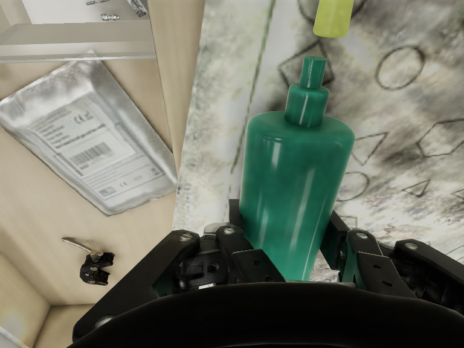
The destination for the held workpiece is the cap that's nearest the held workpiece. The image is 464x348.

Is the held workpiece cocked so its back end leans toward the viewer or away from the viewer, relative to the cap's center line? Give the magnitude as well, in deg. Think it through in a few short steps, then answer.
Leading end at (315, 58)
50 mm back along its center line: (292, 170)
If it were straight, that would be at (296, 161)
The difference has a component of 9.7 px toward the viewer
At about 1.27 px/mm, that's 9.7 / 1.27 = 7.6 mm
Its back end leans asin(7.6 / 50) = 9° that way, so its leading end points away from the viewer
Final answer: 9° toward

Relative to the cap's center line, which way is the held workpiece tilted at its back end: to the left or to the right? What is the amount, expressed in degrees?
1° left

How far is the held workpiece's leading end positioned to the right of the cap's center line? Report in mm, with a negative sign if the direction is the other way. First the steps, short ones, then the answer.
Leading end at (315, 58), cap at (329, 33)
Gap along the axis ≈ 8.8 mm
Pushed straight in, it lands at (320, 33)
Its miss has a component of 9.3 px to the left
Scale that way ≈ 2.89 px/mm
Offset = 9.3 / 2.89 = 3.2 mm
Final answer: -3.2
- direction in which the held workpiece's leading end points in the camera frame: [0.06, -0.84, -0.54]
